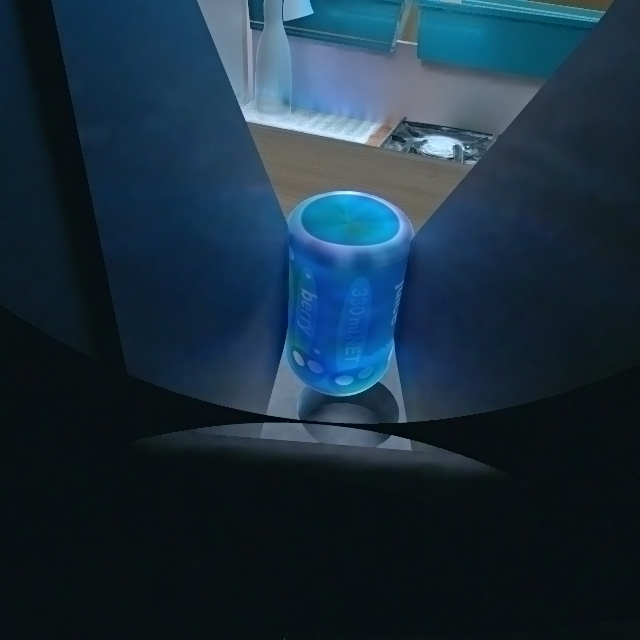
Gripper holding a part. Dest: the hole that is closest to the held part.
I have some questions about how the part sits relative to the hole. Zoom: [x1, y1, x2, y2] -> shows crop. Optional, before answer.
[100, 140, 480, 520]
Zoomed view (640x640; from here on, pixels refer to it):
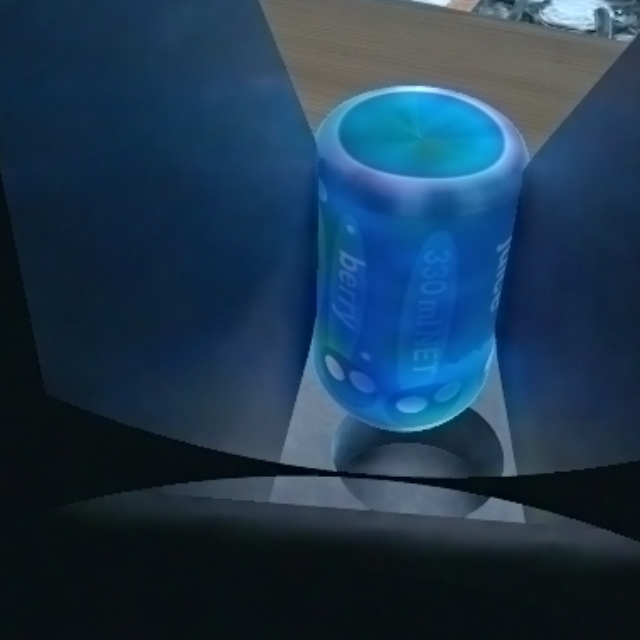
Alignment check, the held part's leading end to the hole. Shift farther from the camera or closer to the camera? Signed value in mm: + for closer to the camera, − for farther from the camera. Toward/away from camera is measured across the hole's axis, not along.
0.1
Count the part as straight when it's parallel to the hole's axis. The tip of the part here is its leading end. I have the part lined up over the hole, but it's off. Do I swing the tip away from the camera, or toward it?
Toward the camera.
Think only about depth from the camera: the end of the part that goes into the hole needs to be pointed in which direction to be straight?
Toward the camera
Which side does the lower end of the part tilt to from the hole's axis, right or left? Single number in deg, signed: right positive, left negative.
0
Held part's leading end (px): [399, 371]
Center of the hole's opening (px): [418, 452]
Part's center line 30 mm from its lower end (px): [420, 174]
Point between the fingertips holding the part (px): [403, 230]
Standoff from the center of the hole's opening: 14.1 mm
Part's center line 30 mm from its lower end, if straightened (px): [420, 159]
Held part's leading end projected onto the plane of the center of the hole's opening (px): [392, 448]
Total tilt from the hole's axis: 5°
